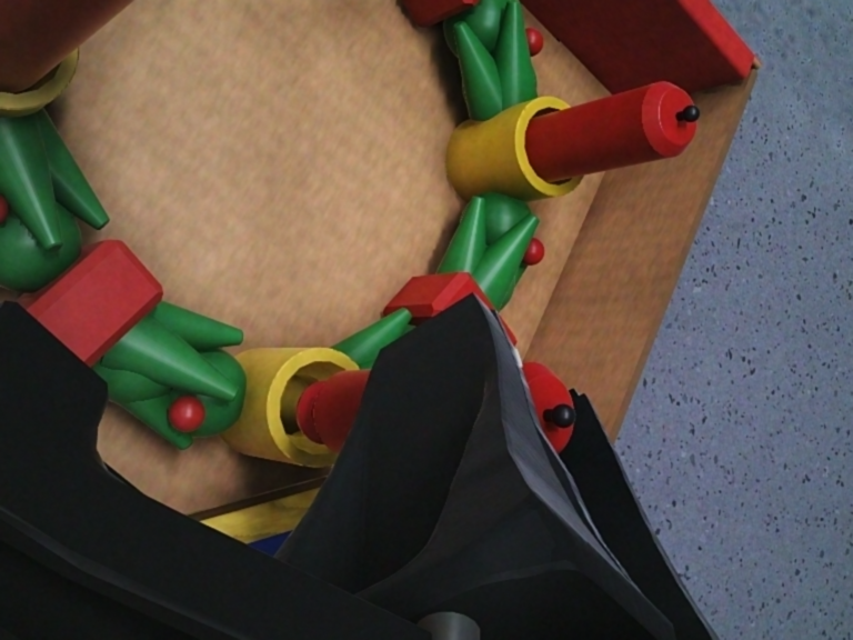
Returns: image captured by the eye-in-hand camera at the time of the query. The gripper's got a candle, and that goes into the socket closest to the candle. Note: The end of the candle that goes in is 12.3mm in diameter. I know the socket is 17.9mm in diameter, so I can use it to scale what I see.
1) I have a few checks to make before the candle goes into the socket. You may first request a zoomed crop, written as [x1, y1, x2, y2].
[240, 350, 430, 540]
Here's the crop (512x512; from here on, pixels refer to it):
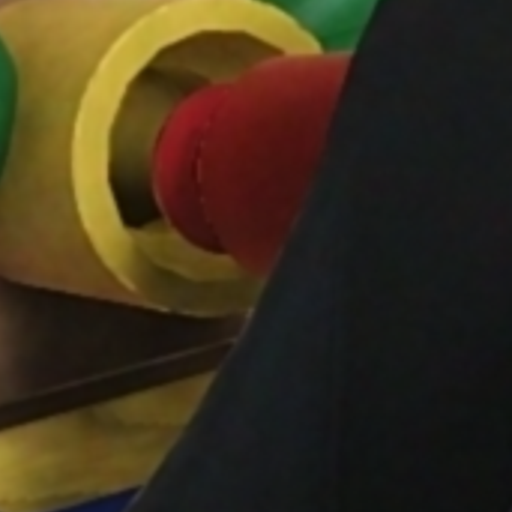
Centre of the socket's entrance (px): x=219, y=154
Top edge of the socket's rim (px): x=232, y=30
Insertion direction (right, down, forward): [-0.58, 0.03, 0.81]
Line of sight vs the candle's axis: 33.3°
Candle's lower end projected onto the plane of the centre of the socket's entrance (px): x=186, y=165
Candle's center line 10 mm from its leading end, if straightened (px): x=286, y=175
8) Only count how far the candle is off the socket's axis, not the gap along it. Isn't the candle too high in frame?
No
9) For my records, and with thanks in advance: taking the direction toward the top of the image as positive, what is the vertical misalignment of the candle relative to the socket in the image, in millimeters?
-1.0 mm
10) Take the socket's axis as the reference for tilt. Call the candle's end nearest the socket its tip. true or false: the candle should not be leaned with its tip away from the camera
false
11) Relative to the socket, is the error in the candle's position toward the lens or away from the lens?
Toward the lens
